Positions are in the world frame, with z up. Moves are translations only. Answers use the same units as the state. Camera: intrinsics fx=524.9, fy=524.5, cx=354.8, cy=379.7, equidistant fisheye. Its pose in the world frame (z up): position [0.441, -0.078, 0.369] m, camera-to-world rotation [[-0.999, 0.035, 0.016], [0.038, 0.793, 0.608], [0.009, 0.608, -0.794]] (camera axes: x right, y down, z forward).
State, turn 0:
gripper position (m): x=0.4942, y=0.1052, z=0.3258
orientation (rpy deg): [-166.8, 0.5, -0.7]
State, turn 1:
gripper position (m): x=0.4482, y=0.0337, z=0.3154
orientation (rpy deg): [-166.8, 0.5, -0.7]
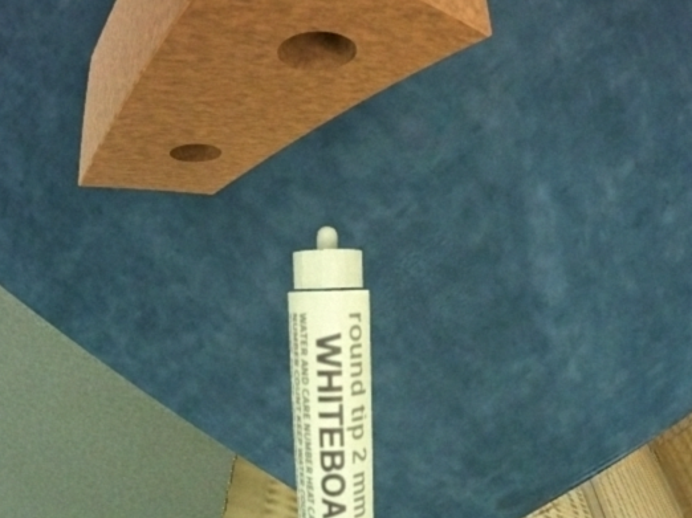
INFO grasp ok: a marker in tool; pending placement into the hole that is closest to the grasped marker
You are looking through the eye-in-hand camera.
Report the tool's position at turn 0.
x=0.4942, y=0.1052, z=0.3258
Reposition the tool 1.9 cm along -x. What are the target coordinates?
x=0.4292, y=0.0337, z=0.3154
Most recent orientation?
[-166.8, 0.5, -0.7]
